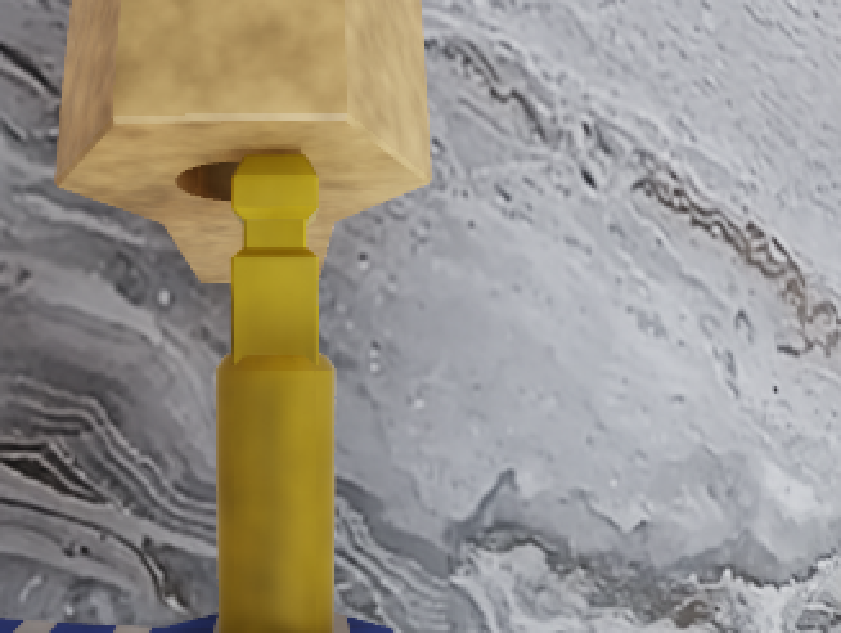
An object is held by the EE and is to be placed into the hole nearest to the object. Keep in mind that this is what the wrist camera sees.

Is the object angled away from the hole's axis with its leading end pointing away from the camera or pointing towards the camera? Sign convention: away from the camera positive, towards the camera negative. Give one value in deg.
-7
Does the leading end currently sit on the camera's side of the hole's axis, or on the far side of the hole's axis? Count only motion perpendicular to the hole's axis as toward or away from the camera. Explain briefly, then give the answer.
Leading end at (275, 160), hole at (240, 182)
Gap along the axis ≈ 0.9 mm
Pushed straight in, it lands at (275, 152)
Its miss has a component of 31.0 px towards the camera
Scale that way ≈ 3.0 px/mm
Offset = 31.0 / 3.0 = 10.3 mm
So: Camera's side
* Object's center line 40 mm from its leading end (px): (275, 551)
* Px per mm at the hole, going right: 8.8
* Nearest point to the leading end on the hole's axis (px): (240, 190)
